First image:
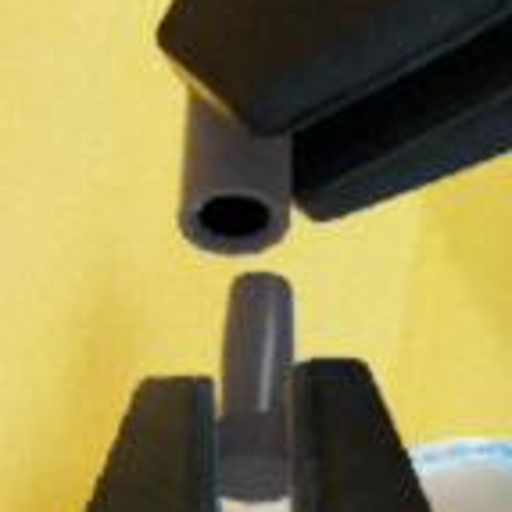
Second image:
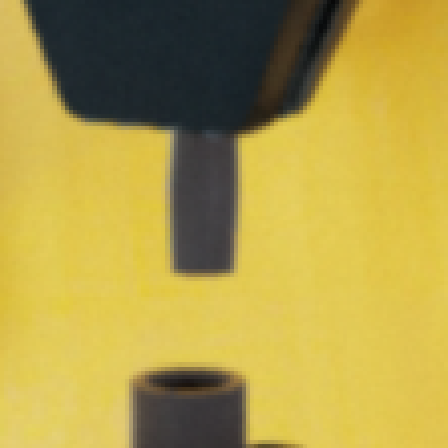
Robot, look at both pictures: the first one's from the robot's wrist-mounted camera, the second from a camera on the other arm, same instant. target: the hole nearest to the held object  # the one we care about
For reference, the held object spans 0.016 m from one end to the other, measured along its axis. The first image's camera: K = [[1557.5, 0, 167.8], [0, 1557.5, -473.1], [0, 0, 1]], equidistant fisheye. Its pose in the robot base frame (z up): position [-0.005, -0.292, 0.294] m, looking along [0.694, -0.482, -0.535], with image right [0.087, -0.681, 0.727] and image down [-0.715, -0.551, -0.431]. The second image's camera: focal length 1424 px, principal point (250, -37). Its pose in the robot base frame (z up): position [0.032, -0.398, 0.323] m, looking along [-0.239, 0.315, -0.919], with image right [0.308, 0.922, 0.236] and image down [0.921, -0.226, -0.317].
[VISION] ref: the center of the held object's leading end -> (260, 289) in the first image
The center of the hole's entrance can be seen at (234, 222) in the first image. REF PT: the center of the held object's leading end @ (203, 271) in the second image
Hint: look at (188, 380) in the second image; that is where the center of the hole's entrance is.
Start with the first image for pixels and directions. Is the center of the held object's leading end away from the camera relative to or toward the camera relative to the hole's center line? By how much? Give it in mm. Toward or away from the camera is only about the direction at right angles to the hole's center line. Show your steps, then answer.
The first image: leading end at (260, 289), hole at (234, 222)
The second image: leading end at (203, 271), hole at (188, 380)
Let g be the gap along the axis, d the offset away from the first image's camera, and s the offset to the right in the first image
s ≈ 2.2 mm
In the first image it looks 4.8 mm out along the axis: 0.76 g + 0.65 d - 0.01 s = 4.8
In the second image it looks 0.9 mm across the axis (right is positive): -0.89 d - 0.46 s = 0.9
Solving: g = 8.2 mm, d = -2.1 mm
=> 2.1 mm toward
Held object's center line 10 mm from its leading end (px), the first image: (255, 405)
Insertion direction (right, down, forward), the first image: [0.08, -0.41, 0.91]
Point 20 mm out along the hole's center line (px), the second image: (193, 102)
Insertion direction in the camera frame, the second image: [-0.02, 1.00, -0.07]
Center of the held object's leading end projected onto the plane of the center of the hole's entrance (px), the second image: (200, 389)
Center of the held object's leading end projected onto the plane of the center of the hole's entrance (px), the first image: (264, 204)

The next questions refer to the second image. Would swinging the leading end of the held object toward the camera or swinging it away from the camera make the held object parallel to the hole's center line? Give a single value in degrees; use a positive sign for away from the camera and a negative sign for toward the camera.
0
